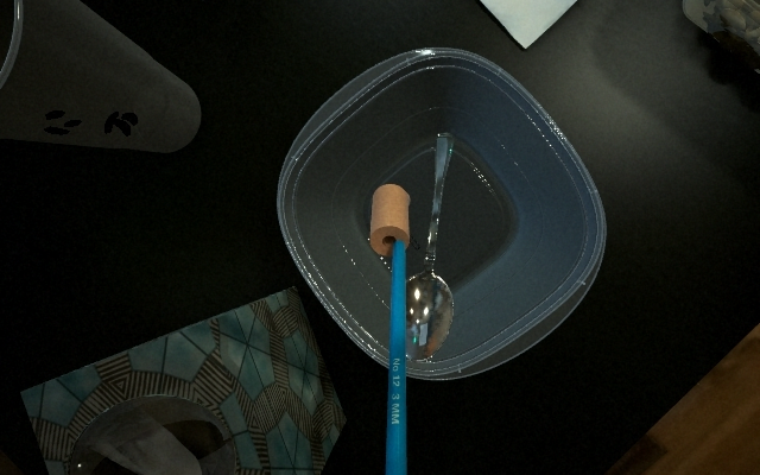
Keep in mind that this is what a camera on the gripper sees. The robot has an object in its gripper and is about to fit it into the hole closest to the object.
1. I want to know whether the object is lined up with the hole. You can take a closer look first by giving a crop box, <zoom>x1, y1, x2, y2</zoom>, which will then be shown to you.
<zoom>350, 200, 470, 320</zoom>
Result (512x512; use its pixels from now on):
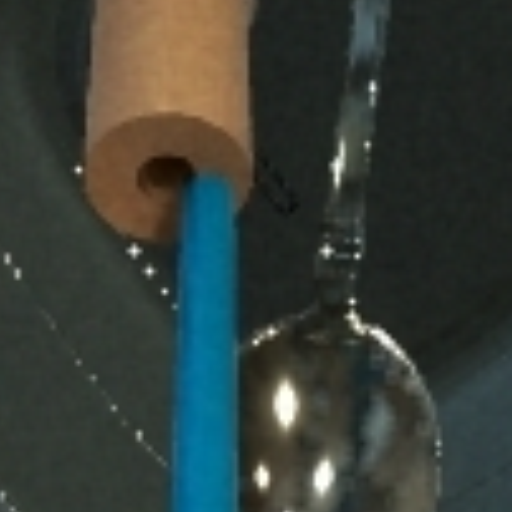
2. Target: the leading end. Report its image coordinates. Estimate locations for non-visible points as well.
(208, 192)
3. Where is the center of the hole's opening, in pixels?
(167, 179)
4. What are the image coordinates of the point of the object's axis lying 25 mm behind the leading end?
(207, 306)
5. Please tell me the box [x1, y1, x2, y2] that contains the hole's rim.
[136, 154, 198, 203]
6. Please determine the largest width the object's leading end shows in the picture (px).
52
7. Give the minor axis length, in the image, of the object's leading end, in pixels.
42
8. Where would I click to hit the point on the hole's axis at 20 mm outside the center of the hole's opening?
(165, 275)
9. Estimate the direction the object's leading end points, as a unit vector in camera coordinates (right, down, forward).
[0.04, -0.57, 0.82]
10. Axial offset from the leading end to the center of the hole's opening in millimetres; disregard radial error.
2.2 mm
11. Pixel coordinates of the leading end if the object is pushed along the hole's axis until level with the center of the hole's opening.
(208, 182)
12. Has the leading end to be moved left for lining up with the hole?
yes
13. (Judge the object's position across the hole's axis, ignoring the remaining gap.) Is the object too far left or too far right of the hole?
right
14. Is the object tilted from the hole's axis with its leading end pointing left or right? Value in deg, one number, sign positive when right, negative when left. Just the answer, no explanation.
1
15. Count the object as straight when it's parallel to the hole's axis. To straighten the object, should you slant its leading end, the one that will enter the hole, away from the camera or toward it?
toward
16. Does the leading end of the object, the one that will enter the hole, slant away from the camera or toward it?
away
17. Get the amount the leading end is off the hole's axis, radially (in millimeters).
5.7
